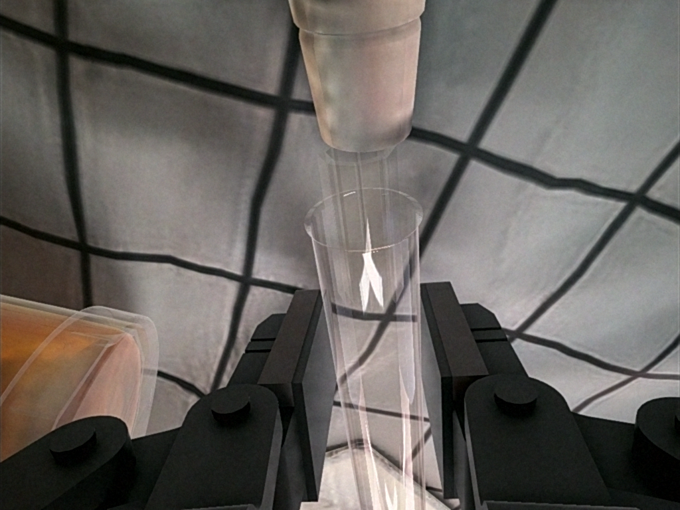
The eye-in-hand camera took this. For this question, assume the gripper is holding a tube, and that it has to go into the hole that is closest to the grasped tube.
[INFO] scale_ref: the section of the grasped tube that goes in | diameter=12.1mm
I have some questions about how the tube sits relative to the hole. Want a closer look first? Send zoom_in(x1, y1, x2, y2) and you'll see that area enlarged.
zoom_in(170, 90, 510, 430)
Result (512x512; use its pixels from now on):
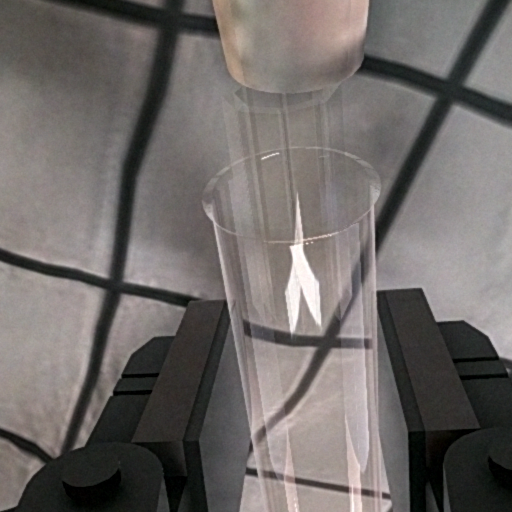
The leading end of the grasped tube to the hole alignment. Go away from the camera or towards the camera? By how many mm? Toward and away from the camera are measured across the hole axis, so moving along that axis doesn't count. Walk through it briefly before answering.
Leading end at (280, 88), hole at (295, 62)
Gap along the axis ≈ 1.4 mm
Pushed straight in, it lands at (279, 76)
Its miss has a component of 13.1 px towards the camera
Scale that way ≈ 4.22 px/mm
Offset = 13.1 / 4.22 = 3.1 mm
Answer: away, 3.1 mm
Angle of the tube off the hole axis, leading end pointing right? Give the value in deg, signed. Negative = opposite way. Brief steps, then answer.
Leading end at (280, 88)
50 mm back along its center line: (313, 408)
If it were straight, that would be at (304, 387)
The difference has a component of 7.1 px right
At about 6.73 px/mm, that's 7.1 / 6.73 = 1.1 mm
Its tail end leans asin(1.1 / 50) = 1° that way, so its leading end points left
Answer: -1
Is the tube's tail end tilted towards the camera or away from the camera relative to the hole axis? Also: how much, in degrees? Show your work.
Leading end at (280, 88)
50 mm back along its center line: (313, 408)
If it were straight, that would be at (304, 387)
The difference has a component of 23.1 px towards the camera
At about 5.38 px/mm, that's 23.1 / 5.38 = 4.3 mm
Its tail end leans asin(4.3 / 50) = 5° that way, so its leading end points away from the camera
Answer: towards, 5°
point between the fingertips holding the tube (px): (309, 378)
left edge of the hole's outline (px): (234, 67)
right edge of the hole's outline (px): (356, 56)
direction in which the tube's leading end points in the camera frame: [-0.11, -0.81, -0.57]
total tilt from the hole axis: 5°
